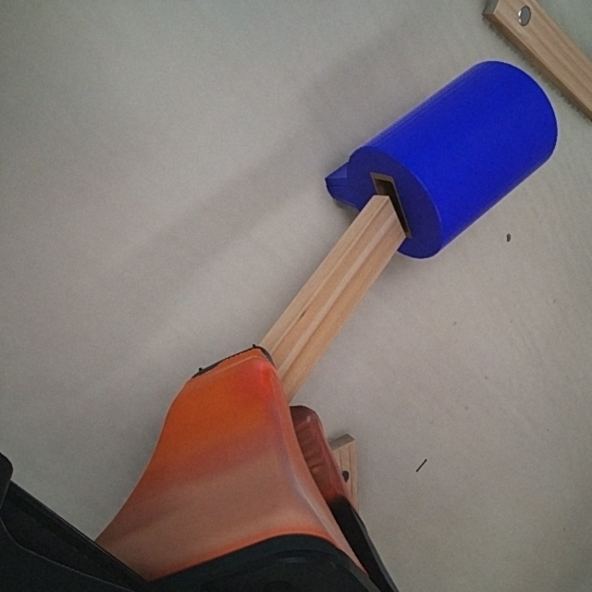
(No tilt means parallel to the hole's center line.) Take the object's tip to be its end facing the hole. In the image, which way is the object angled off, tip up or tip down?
Tip up
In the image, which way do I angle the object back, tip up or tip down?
Tip down
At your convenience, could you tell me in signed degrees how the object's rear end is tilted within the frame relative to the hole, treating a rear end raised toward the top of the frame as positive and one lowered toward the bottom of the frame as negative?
-13°
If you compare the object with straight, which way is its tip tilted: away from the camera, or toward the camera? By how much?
Away from the camera, 8 degrees
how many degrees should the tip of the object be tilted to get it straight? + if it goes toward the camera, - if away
+8°
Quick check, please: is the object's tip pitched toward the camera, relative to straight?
No
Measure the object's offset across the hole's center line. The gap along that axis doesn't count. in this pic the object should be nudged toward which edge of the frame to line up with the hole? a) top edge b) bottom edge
a
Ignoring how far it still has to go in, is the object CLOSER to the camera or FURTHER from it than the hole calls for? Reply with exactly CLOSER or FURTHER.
CLOSER
